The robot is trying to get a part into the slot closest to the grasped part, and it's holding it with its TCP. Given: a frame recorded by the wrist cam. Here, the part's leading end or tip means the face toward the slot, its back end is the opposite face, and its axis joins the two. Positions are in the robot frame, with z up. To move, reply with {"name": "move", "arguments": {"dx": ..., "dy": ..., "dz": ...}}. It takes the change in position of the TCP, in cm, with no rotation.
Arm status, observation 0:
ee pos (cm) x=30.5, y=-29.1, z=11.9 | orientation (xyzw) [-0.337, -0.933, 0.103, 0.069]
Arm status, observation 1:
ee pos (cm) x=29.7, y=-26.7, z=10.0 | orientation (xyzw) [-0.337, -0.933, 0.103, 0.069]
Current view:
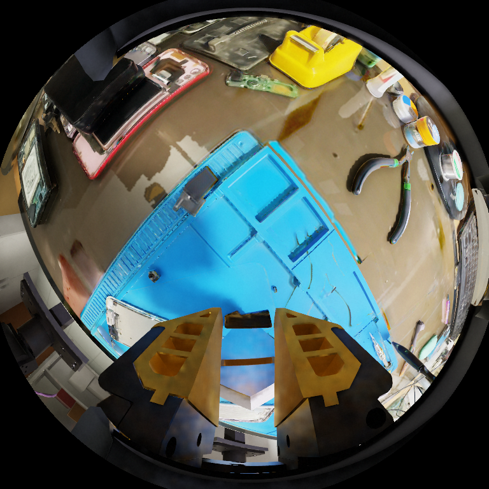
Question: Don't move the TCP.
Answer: {"name": "move", "arguments": {"dx": 0.0, "dy": 0.0, "dz": 0.0}}
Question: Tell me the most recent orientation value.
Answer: [-0.337, -0.933, 0.103, 0.069]
